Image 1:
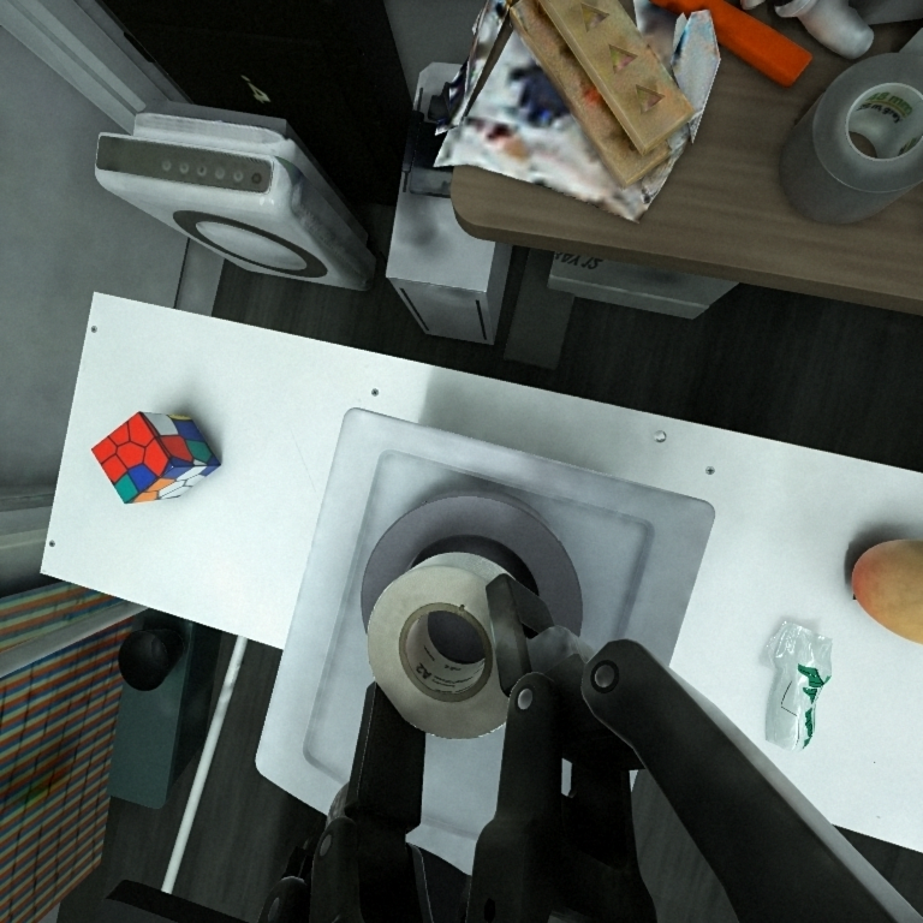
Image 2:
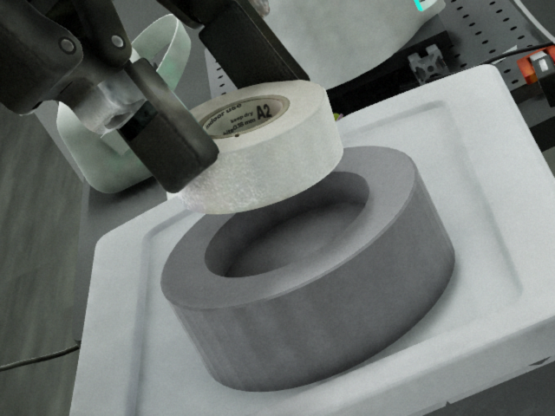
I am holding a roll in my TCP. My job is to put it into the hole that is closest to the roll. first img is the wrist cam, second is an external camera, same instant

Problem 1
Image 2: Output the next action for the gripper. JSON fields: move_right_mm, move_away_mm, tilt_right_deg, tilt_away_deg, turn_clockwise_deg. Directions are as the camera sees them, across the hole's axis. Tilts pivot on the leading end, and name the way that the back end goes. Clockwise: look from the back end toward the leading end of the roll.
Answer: {"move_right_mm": -0.1, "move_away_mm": -0.9, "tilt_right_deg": -8, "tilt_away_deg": 0, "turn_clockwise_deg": 0}
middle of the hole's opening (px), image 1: (467, 606)
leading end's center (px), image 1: (461, 627)
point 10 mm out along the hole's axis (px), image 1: (464, 615)
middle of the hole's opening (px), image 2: (285, 222)
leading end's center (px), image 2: (260, 173)
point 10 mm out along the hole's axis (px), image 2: (272, 197)
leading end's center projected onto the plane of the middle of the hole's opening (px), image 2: (285, 221)
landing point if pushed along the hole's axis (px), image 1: (467, 608)
